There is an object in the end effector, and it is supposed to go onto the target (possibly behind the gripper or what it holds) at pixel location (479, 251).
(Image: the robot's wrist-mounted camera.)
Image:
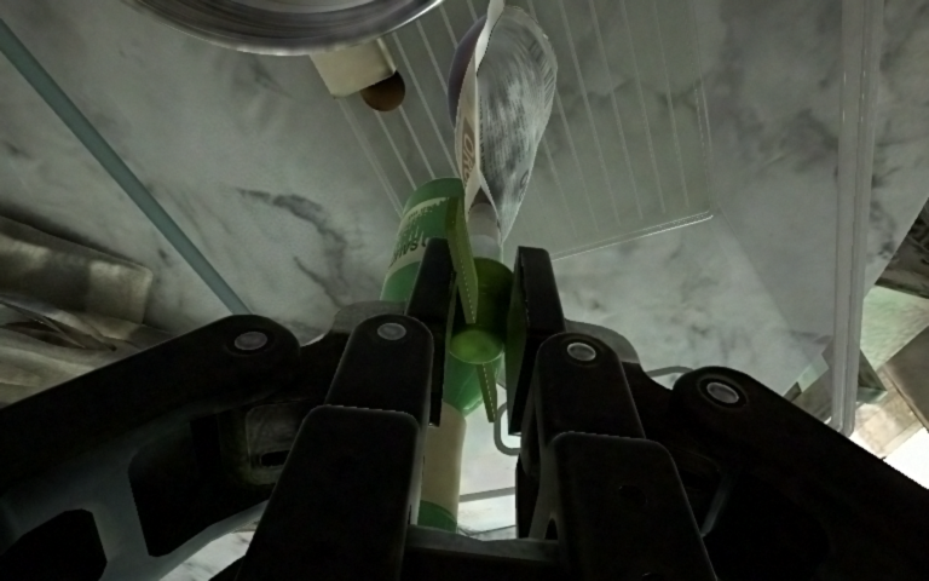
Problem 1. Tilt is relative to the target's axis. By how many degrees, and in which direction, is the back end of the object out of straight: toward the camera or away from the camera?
5°, away from the camera
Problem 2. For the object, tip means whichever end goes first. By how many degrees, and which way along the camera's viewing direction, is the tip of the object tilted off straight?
5° toward the camera
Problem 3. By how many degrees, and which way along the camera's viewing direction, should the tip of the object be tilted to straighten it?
5° away from the camera
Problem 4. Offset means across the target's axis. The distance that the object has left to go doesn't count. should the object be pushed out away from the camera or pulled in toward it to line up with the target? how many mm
pulled in toward the camera, 2.5 mm
